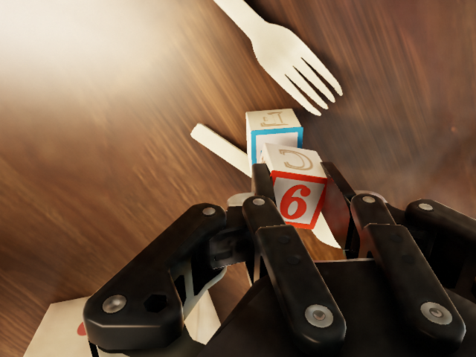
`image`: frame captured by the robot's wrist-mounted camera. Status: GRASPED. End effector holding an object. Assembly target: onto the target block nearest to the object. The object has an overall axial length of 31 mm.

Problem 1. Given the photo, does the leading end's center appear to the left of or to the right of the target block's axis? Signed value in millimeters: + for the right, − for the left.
0

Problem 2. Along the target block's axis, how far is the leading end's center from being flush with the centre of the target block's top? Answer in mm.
11 mm

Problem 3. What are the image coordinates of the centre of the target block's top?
[276, 152]

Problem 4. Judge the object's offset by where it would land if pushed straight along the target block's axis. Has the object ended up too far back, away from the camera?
Yes

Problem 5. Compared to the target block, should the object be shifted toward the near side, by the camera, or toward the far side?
Toward the near side, 6 mm.

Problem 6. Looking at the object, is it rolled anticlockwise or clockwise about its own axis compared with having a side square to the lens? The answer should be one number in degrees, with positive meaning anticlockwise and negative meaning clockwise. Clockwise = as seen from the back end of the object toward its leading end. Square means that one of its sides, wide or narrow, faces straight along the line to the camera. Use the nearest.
-29.3

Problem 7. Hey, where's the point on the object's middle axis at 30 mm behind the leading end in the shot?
[292, 201]

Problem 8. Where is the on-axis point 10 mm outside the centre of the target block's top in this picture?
[279, 160]

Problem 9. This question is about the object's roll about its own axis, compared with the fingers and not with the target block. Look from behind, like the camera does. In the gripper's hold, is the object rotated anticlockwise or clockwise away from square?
It's rotated clockwise by 10.8 degrees.

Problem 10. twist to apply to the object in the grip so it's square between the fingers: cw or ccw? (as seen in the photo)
ccw

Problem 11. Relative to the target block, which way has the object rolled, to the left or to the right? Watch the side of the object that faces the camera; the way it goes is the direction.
Right

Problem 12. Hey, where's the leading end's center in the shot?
[283, 170]

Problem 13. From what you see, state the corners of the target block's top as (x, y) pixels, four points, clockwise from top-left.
[249, 131], [303, 126], [301, 172], [251, 176]

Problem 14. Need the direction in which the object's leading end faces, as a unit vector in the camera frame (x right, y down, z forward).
[-0.03, -0.50, 0.86]
